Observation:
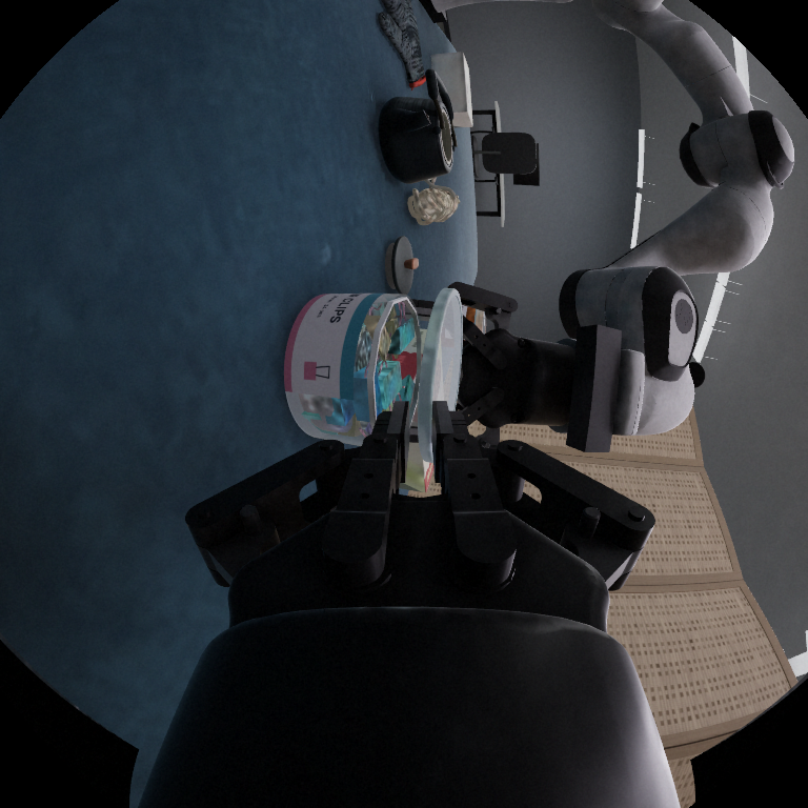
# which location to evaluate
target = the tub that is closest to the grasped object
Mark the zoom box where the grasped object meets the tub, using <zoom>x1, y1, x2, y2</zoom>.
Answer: <zoom>270, 220, 560, 510</zoom>
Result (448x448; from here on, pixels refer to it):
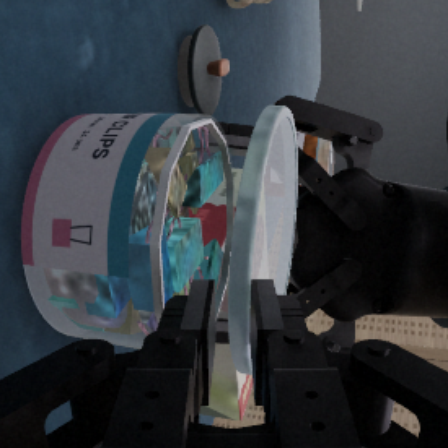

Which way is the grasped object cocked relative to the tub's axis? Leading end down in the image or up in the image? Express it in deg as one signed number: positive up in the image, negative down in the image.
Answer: +1.5

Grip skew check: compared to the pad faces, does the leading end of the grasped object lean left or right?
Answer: Left

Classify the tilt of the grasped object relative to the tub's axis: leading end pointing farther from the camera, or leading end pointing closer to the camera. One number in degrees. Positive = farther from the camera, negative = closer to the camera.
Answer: -1.3

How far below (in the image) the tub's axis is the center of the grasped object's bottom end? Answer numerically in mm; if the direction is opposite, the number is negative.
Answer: -0.7

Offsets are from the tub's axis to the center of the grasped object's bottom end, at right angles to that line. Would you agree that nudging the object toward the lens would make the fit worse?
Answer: Yes

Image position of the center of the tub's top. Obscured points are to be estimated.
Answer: (204, 236)

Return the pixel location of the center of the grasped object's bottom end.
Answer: (262, 239)

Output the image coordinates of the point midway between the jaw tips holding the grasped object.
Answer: (233, 318)

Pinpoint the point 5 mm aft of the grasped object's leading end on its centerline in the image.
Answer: (275, 241)

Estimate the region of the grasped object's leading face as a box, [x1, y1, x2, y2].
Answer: [227, 105, 285, 372]

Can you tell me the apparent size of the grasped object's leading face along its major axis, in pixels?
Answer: 269 px

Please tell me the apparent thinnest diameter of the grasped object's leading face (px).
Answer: 49 px

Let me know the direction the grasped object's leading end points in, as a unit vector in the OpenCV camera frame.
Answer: [-0.96, -0.13, 0.27]

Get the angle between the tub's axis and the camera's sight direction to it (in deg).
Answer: 72.4 degrees

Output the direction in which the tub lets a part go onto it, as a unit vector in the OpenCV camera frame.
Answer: [-0.95, -0.10, 0.29]

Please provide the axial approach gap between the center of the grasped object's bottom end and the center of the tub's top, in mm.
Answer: 24.8 mm

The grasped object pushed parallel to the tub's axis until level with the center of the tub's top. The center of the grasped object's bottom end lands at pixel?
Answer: (201, 234)
